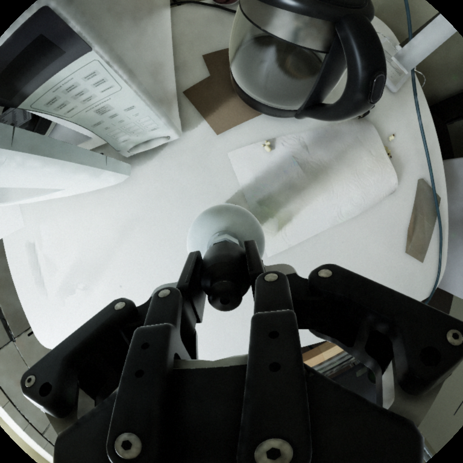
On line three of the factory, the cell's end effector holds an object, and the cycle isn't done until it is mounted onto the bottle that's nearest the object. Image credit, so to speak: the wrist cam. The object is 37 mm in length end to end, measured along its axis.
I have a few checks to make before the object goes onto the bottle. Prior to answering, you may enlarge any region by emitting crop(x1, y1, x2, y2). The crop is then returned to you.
crop(180, 210, 300, 330)
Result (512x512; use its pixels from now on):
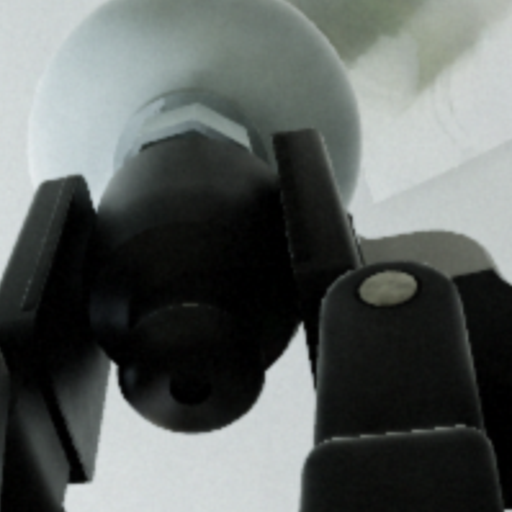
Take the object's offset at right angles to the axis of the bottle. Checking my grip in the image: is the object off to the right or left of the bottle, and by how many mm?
Right, 1.5 mm
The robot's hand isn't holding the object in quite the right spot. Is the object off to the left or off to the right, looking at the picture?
It's off to the right.
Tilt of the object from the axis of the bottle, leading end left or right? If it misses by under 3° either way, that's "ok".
ok
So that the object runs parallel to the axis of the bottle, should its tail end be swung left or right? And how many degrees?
left, 1°
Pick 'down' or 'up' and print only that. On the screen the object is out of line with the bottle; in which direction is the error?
down
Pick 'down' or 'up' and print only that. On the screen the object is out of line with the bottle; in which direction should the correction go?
up
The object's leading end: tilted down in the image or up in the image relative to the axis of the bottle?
up
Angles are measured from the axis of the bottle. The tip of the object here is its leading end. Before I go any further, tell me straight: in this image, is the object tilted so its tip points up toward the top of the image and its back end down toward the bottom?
Yes
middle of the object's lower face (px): x=196, y=225
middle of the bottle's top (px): x=186, y=195
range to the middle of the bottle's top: 12.9 cm
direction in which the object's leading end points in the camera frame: [-0.01, -0.32, 0.95]
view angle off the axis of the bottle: 14°
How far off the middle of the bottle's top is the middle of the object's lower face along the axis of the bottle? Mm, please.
Hard to tell from nearly end-on: probably 0 to 13 mm. A side view would settle it.
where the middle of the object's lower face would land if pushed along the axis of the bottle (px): x=197, y=214
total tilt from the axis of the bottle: 11°
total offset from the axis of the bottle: 3.2 mm
